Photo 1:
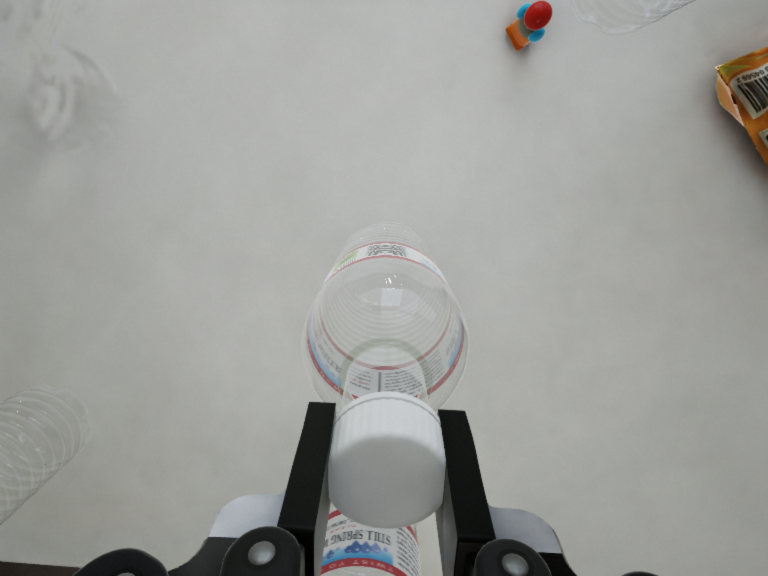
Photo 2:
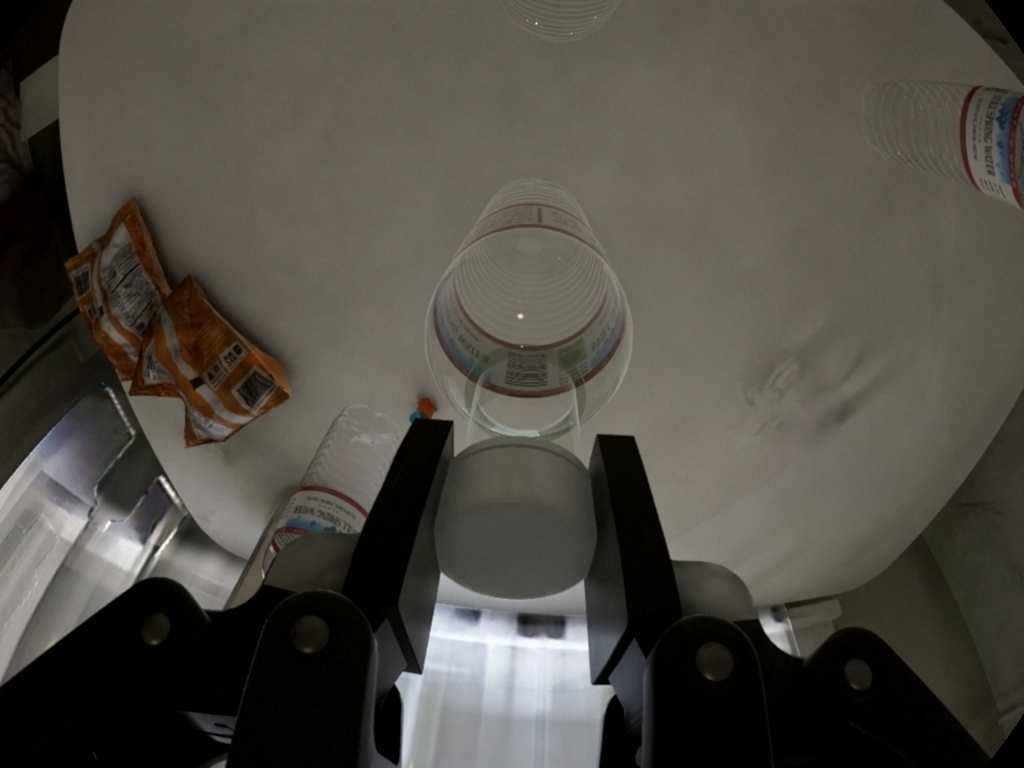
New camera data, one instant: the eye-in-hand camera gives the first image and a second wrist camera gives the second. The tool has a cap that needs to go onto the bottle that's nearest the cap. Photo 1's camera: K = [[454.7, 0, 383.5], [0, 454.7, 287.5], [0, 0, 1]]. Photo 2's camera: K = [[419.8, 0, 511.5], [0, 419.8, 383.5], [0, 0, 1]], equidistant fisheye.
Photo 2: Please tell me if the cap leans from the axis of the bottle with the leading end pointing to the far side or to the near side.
Far side
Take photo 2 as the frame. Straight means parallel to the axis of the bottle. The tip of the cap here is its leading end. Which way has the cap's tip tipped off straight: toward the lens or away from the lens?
Away from the lens, by 5.6°.
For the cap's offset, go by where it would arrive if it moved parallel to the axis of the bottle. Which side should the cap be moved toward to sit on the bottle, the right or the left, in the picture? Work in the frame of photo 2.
right
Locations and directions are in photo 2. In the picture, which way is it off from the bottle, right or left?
left
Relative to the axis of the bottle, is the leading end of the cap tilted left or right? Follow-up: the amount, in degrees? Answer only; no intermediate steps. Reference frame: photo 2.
0.2 degrees left
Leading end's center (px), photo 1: (387, 439)
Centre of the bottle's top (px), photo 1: (385, 383)
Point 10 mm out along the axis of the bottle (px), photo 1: (385, 399)
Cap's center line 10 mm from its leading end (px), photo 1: (387, 469)
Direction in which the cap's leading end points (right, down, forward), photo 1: [0.01, -0.35, 0.94]
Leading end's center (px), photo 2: (516, 496)
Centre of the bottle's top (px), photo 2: (525, 400)
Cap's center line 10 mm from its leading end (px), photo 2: (514, 536)
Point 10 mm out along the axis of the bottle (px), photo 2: (523, 427)
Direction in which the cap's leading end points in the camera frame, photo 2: [0.05, -0.48, 0.88]
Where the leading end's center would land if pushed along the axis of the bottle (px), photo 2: (522, 400)
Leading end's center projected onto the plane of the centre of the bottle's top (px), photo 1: (387, 383)
